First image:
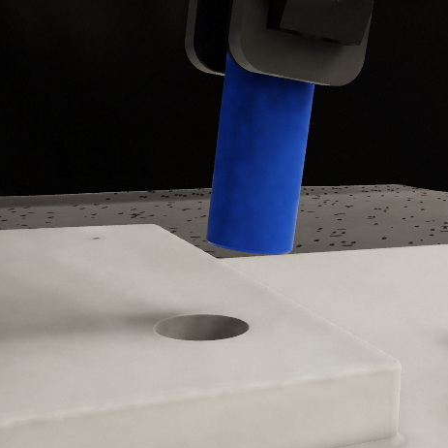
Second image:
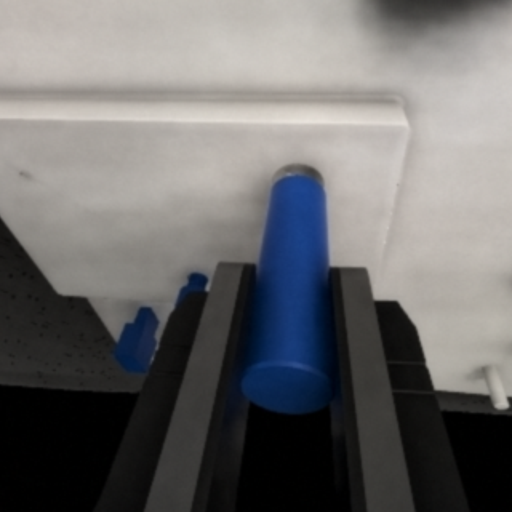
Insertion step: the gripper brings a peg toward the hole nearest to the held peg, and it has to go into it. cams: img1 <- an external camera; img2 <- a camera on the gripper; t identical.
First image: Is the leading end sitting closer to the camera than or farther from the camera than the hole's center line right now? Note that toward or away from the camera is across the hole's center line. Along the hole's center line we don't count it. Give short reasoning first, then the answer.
The first image: leading end at [249, 246], hole at [201, 326]
The second image: leading end at [297, 197], hole at [297, 184]
Let g be the gap along the axis, d the offset away from the first image's camera, and s the offset to the right in the first image
s ≈ 8.4 mm
In the first image it looks 14.3 mm out along the axis: 0.96 g + 0.28 d - 0.01 s = 14.3
In the second image it looks 0.2 mm across the axis (right is positive): -0.95 d + 0.3 s = 0.2
Solving: g = 14.3 mm, d = 2.4 mm
=> farther
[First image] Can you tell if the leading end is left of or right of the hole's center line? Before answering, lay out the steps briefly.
Leading end at [249, 246], hole at [201, 326]
Gap along the axis ≈ 14.3 mm
Pushed straight in, it lands at [248, 322]
Its miss has a component of 46.2 px right
Scale that way ≈ 5.5 px/mm
Offset = 46.2 / 5.5 = 8.4 mm
=> right
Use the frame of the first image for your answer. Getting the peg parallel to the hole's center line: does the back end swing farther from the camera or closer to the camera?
closer
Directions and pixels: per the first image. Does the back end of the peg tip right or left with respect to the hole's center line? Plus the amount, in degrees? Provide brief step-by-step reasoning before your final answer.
Leading end at [249, 246]
20 mm back along its center line: [262, 135]
If it were straight, that would be at [250, 134]
The difference has a component of 12.7 px right
At about 5.69 px/mm, that's 12.7 / 5.69 = 2.2 mm
Its back end leans asin(2.2 / 20) = 6° that way, so its leading end points left
=> right, 6°
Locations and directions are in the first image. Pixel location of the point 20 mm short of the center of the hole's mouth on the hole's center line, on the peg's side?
[201, 216]
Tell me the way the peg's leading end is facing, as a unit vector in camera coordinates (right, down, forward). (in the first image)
[-0.14, 0.98, 0.17]
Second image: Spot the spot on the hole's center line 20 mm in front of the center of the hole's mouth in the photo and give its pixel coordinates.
[294, 233]
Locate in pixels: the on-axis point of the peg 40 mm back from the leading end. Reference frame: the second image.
[289, 336]
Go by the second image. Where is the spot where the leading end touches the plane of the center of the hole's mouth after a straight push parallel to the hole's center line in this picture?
[299, 163]
